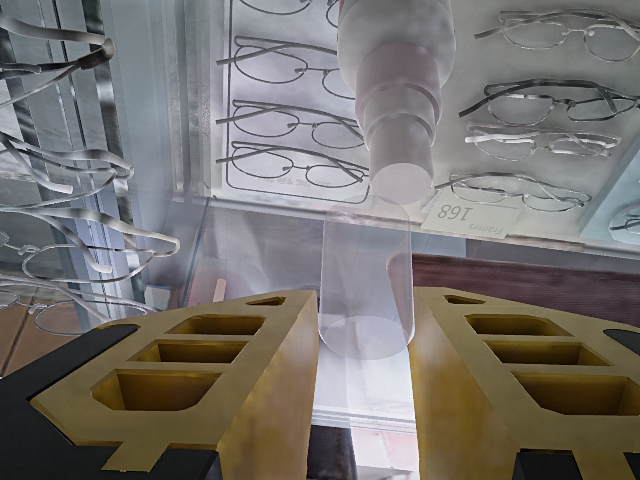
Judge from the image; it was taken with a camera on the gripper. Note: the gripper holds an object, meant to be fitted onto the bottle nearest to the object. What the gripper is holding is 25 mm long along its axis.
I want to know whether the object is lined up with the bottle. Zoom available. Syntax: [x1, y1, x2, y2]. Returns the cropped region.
[240, 100, 500, 360]
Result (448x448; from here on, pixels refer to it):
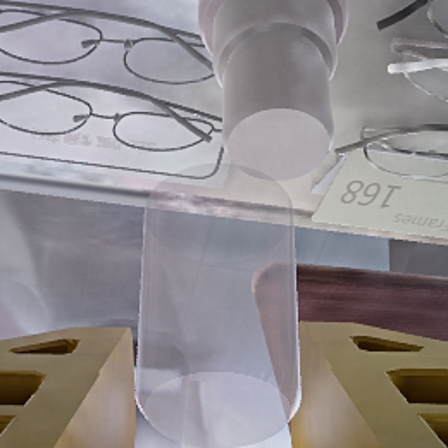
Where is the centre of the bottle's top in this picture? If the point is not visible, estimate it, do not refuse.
(278, 145)
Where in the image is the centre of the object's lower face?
(218, 215)
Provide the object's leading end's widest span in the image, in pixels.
148 px
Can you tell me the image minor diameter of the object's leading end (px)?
99 px
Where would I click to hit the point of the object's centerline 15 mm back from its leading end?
(217, 325)
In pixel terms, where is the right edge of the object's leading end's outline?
(293, 213)
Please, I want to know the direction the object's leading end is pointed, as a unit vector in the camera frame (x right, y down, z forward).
[0.05, -0.76, 0.65]
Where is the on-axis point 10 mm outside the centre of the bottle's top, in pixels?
(281, 212)
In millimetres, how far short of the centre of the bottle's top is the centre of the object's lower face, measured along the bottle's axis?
8.2 mm
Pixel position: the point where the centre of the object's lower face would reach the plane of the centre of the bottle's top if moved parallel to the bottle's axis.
(218, 161)
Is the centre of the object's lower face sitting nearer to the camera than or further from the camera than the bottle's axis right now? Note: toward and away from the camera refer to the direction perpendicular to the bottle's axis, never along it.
further
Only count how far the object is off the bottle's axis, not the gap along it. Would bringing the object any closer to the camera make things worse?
No
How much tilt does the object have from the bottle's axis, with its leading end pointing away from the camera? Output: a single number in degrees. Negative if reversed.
+1
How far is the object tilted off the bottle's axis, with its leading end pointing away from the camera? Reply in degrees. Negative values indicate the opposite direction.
+1
